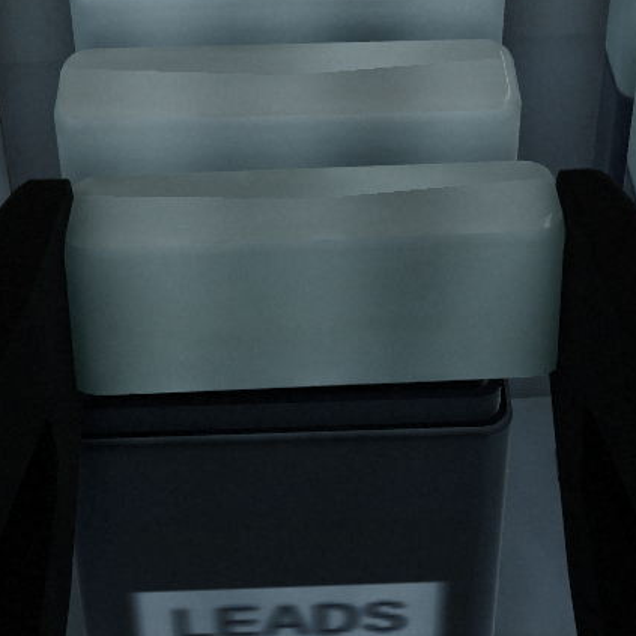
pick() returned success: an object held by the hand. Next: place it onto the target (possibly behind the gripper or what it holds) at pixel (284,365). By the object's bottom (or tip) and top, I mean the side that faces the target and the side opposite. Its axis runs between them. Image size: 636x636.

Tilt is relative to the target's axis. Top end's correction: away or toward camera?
toward
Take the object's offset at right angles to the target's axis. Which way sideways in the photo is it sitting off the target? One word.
right
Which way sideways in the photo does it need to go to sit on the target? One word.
left
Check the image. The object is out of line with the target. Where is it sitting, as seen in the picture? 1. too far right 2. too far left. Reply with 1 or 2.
1
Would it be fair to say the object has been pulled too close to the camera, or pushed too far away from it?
pulled
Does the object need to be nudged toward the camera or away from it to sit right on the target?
Away from it
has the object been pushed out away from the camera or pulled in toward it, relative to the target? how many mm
pulled in toward the camera, 3 mm
